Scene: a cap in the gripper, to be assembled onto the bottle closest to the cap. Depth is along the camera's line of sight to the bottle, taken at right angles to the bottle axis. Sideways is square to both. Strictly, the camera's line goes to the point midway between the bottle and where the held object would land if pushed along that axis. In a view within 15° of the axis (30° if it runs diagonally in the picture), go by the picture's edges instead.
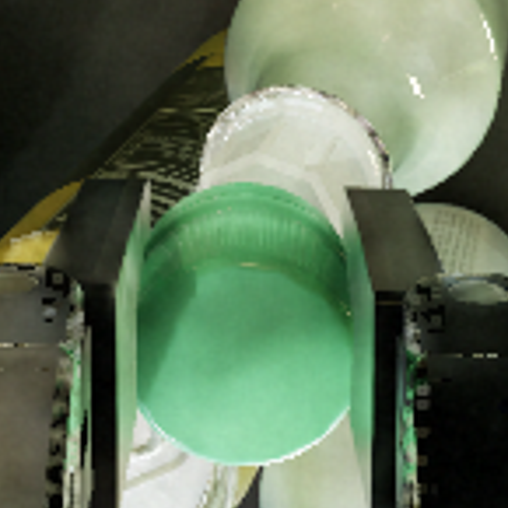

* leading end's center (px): (244,279)
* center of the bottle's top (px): (265,232)
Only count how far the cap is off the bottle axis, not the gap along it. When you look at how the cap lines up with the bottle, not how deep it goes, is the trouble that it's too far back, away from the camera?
Yes
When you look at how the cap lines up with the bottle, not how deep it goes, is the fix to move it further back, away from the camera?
No
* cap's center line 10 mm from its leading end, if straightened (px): (220,321)
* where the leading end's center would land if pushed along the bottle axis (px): (264,244)
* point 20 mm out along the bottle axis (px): (220,309)
